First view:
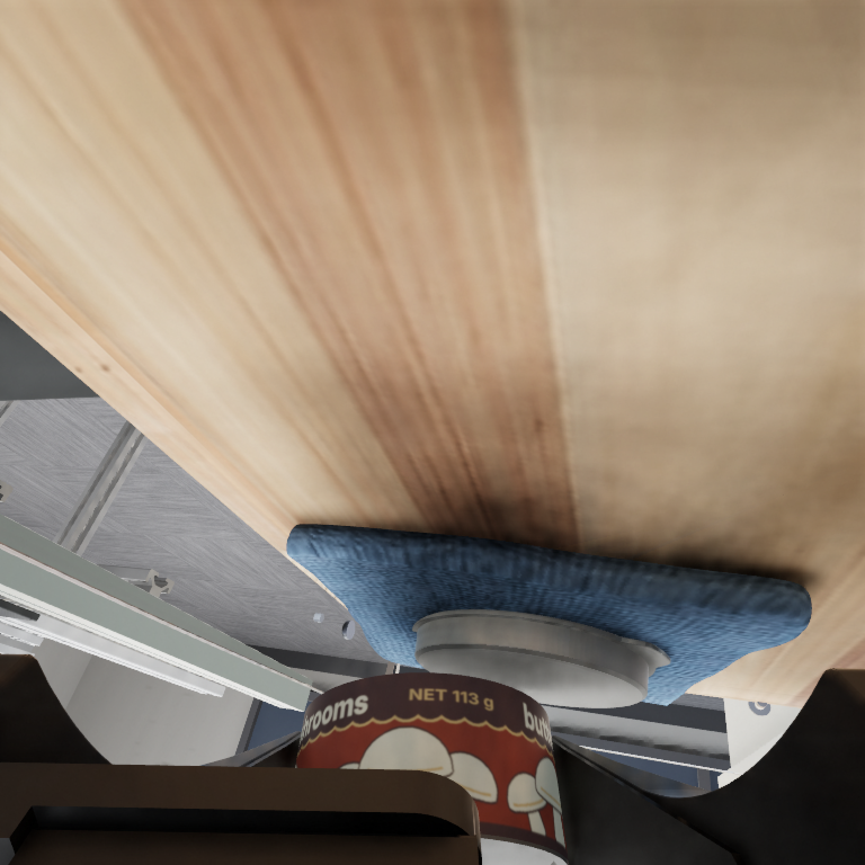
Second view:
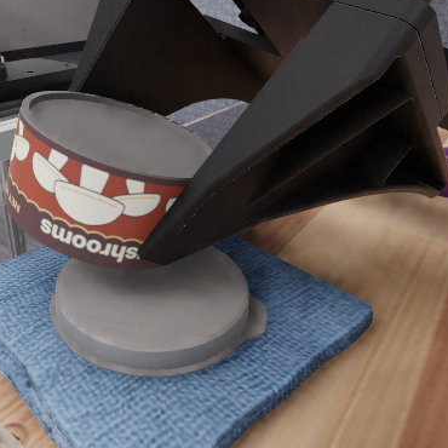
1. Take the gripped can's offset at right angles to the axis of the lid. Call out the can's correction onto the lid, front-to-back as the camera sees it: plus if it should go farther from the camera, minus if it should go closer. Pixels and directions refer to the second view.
-18.7 mm
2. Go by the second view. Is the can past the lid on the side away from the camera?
Yes
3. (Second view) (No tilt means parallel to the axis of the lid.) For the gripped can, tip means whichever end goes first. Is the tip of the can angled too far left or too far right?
Too far left
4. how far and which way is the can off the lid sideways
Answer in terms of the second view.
16.6 mm left
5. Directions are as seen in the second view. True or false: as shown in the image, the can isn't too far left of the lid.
False
